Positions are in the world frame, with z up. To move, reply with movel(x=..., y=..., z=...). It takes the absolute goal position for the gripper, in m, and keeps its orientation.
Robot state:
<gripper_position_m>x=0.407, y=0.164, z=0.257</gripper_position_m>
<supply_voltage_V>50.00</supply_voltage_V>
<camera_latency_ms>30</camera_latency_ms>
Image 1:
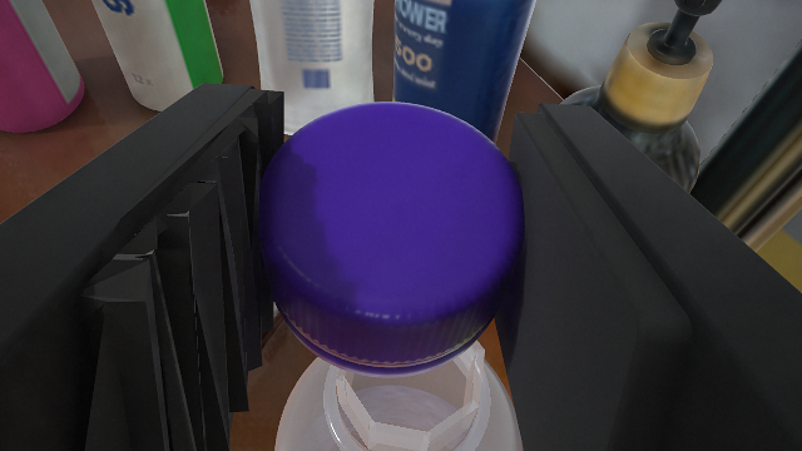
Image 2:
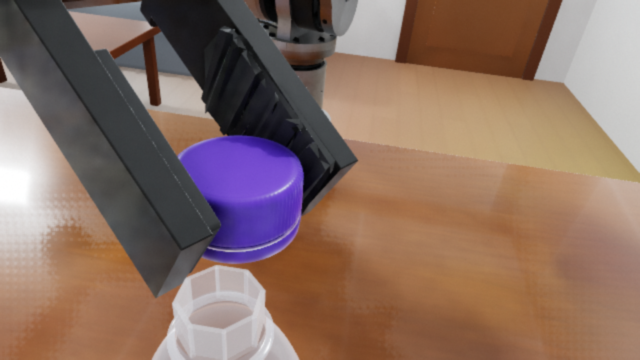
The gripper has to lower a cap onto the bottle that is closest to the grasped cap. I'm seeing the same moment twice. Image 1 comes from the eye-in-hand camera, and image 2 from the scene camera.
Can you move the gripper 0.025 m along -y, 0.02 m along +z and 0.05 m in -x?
movel(x=0.357, y=0.139, z=0.277)
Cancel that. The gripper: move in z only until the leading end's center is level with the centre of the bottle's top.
movel(x=0.407, y=0.164, z=0.231)
